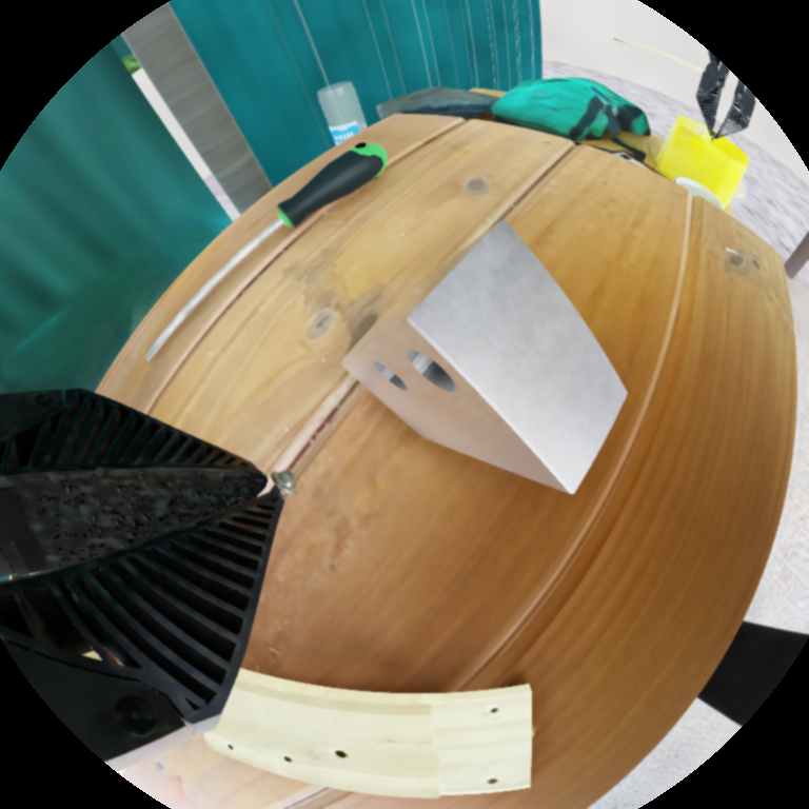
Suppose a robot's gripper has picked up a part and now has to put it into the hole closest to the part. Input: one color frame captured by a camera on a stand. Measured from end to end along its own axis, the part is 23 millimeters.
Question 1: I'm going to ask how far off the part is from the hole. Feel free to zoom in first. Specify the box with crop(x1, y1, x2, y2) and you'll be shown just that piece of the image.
crop(190, 230, 460, 500)
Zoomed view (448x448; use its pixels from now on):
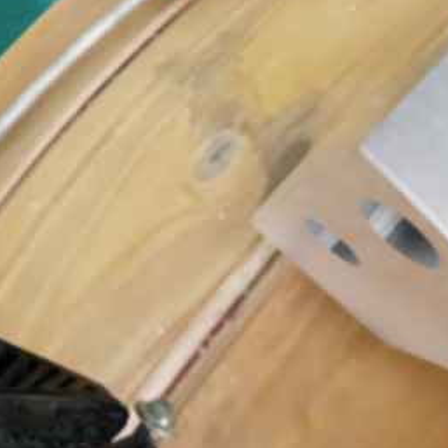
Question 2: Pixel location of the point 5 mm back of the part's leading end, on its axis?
[150, 428]
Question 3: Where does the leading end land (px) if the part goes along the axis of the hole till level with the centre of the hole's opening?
[318, 226]
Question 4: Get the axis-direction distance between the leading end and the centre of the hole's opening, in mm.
33.7 mm
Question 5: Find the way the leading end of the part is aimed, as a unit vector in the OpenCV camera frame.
[0.62, -0.77, 0.14]
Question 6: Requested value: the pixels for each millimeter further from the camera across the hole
1.4
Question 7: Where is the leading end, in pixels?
[170, 402]
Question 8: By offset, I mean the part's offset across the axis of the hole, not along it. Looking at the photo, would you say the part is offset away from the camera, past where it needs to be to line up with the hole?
No
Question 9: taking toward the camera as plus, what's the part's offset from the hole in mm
+2.1 mm
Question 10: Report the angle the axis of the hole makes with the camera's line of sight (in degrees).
78 degrees
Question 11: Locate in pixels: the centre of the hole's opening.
[332, 242]
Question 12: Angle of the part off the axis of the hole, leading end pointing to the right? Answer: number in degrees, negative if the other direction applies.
-1
